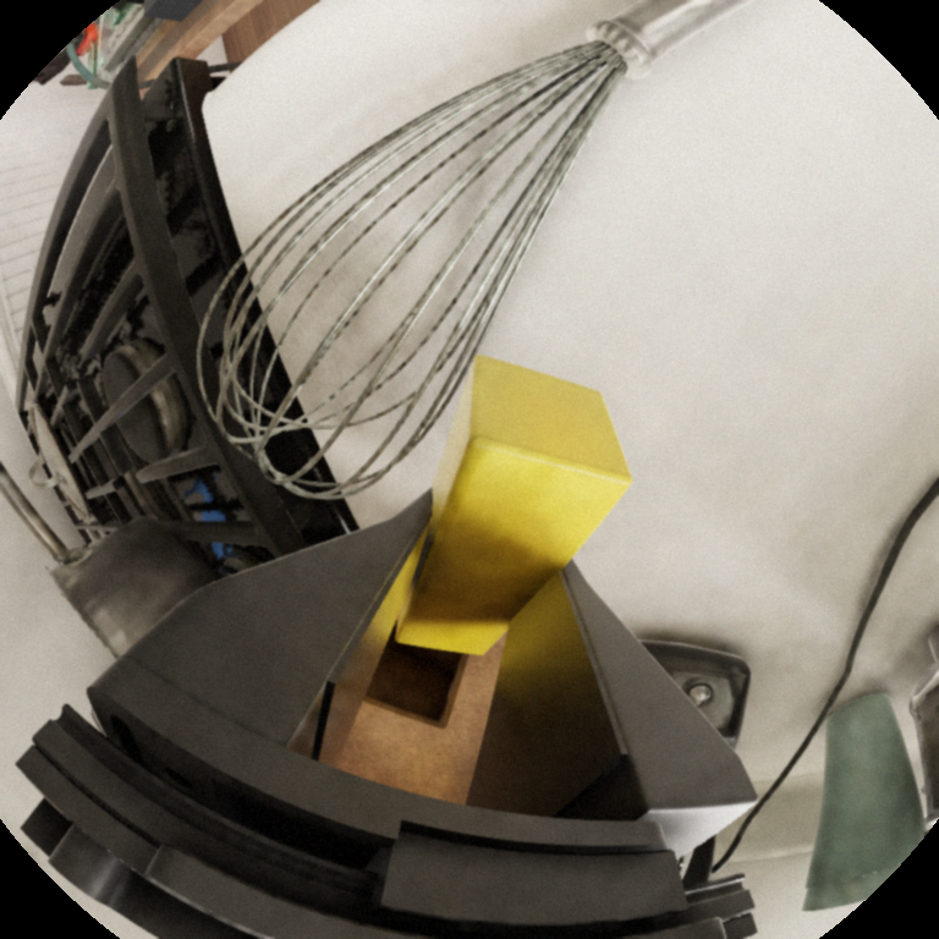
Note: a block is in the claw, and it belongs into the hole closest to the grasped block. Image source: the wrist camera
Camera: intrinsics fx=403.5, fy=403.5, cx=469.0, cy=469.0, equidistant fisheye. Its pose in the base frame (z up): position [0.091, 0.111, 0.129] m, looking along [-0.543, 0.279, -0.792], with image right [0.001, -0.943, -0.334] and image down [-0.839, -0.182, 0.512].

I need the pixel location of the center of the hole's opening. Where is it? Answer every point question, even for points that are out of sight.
(409, 669)

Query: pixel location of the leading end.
(442, 612)

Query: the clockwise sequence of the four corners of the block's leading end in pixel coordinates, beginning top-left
(405, 569), (485, 584), (483, 656), (394, 643)

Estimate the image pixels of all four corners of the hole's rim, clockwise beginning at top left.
(382, 620), (464, 647), (441, 722), (349, 689)

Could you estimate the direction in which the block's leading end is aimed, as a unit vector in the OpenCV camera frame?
[-0.28, 0.68, 0.67]

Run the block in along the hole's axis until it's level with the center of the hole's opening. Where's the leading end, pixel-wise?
(434, 644)

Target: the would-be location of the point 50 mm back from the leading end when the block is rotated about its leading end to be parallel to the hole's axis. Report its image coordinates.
(471, 496)

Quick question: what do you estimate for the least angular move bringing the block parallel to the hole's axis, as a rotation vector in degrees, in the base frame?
[1, 5, 8]

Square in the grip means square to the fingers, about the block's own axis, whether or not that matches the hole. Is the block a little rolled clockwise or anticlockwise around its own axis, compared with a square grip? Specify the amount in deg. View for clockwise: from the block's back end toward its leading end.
anticlockwise, 10.2°

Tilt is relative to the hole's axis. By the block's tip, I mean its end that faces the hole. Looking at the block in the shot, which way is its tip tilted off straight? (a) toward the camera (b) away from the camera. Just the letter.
b

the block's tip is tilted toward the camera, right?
no

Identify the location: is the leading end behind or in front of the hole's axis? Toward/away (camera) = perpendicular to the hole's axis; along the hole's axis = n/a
behind

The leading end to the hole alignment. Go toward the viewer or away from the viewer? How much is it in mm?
toward, 12.1 mm

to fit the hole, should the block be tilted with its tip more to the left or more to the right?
right

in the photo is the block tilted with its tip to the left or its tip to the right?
left

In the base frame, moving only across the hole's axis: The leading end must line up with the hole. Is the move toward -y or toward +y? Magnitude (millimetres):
+y, 3.9 mm

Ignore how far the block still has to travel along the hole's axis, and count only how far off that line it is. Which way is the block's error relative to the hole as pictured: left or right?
Right

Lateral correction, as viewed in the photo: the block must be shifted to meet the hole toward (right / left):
Left

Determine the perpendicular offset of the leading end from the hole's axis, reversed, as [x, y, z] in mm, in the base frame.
[0.7, 3.9, 13.4]

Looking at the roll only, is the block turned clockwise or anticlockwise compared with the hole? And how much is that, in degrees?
anticlockwise, 13.7°
